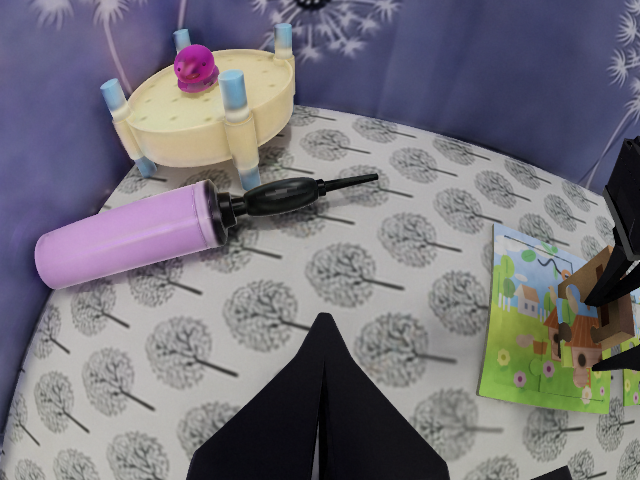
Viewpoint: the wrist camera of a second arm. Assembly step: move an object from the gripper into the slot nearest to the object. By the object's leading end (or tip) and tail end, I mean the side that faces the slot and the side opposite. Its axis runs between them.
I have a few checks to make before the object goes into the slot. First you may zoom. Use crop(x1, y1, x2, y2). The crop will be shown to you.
crop(380, 220, 640, 480)
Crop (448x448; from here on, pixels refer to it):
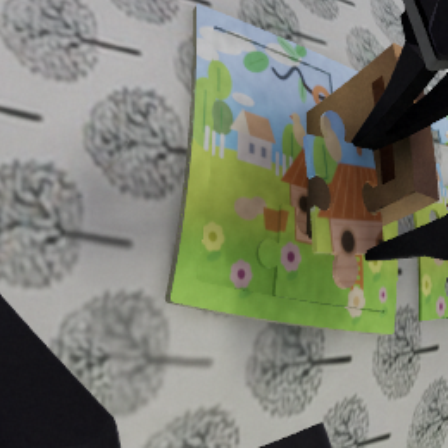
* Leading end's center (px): [378, 199]
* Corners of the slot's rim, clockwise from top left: [371, 83], [382, 74], [395, 178], [381, 185]
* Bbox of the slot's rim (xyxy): [371, 74, 395, 185]
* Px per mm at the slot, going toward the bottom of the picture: 2.5
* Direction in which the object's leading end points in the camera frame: [0.97, 0.23, -0.07]
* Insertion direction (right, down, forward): [0.93, 0.32, -0.18]
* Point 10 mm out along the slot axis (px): [369, 121]
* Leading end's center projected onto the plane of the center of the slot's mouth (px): [386, 202]
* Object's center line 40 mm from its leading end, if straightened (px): [311, 176]
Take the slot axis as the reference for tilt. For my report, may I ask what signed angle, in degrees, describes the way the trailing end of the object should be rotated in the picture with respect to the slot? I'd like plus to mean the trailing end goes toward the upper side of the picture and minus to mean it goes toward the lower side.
+5°
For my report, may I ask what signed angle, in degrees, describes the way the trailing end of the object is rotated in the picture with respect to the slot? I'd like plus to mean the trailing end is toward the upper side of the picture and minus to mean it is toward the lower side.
-5°
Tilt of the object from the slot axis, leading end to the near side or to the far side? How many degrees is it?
Far side, 7 degrees
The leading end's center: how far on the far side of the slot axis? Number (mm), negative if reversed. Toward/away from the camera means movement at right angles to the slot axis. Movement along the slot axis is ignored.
-17.9
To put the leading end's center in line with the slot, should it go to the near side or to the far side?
Far side
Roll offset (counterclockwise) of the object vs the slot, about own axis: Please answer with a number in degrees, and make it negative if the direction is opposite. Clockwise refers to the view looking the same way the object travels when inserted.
0
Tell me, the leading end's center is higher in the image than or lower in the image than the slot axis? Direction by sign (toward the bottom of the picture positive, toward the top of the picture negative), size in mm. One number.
26.5
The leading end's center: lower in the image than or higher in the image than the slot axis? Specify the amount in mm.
Lower, 26.5 mm
